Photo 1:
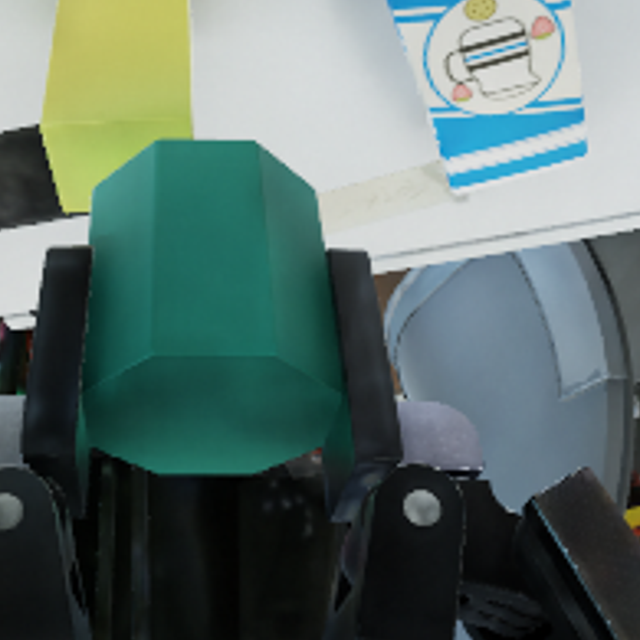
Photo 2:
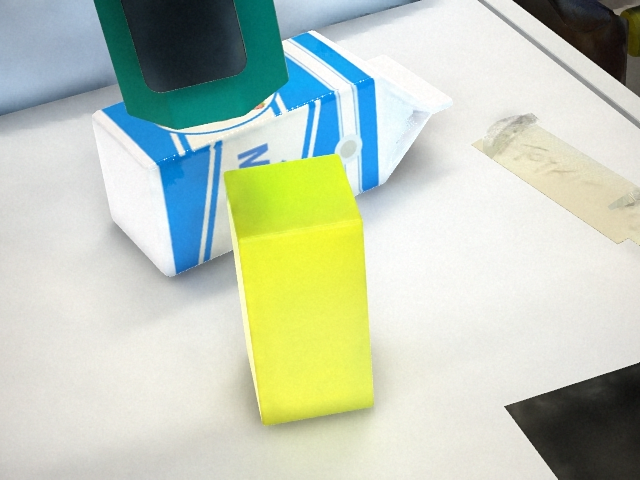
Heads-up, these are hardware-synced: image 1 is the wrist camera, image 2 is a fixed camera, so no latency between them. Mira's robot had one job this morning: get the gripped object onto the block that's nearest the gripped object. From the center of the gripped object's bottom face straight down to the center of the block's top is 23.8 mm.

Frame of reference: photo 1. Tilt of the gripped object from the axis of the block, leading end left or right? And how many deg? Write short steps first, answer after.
Leading end at [204, 217]
30 mm back along its center line: [209, 368]
If it were straight, that would be at [209, 377]
The difference has a component of 1.1 px left
At about 6.63 px/mm, that's 1.1 / 6.63 = 0.2 mm
Its back end leans asin(0.2 / 30) = 0° that way
Answer: 0°
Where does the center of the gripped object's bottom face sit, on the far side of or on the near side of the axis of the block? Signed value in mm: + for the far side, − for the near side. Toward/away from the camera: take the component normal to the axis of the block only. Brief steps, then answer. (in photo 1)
Photo 1: leading end at [204, 217], block at [122, 170]
Photo 2: leading end at [207, 82], block at [290, 194]
Let g be the gap along the axis, d the offset away from photo 1's camera, and s the offset to the right in photo 1
s ≈ 15.4 mm
In photo 1 it looks 7.5 mm out along the axis: 0.77 g + 0.63 d - 0.04 s = 7.5
In photo 2 it looks -16.8 mm across the axis (right is positive): 1.0 d - 0.03 s = -16.8
Solving: g = 23.9 mm, d = -16.3 mm
Answer: -16.3
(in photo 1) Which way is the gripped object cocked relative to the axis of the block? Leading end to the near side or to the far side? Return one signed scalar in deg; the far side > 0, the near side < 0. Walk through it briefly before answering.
Leading end at [204, 217]
30 mm back along its center line: [209, 368]
If it were straight, that would be at [209, 377]
The difference has a component of 7.9 px to the near side
At about 2.81 px/mm, that's 7.9 / 2.81 = 2.8 mm
Its back end leans asin(2.8 / 30) = 5° that way, so its leading end points to the far side
Answer: 5
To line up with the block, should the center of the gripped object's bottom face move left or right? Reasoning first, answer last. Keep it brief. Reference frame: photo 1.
Leading end at [204, 217], block at [122, 170]
Gap along the axis ≈ 23.8 mm
Pushed straight on, it lands at [201, 116]
Its miss has a component of 78.4 px right
Scale that way ≈ 5.09 px/mm
Offset = 78.4 / 5.09 = 15.4 mm
Answer: left
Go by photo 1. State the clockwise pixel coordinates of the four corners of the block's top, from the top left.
[37, 126], [193, 118], [198, 210], [62, 215]
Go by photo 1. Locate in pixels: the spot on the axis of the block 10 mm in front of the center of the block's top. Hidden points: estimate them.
[120, 209]
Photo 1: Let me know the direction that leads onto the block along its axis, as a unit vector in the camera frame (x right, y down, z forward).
[0.01, -0.84, 0.55]
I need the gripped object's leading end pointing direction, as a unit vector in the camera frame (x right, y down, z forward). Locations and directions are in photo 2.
[0.16, 0.78, 0.61]
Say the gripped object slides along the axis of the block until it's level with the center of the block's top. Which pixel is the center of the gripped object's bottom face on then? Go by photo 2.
[218, 166]
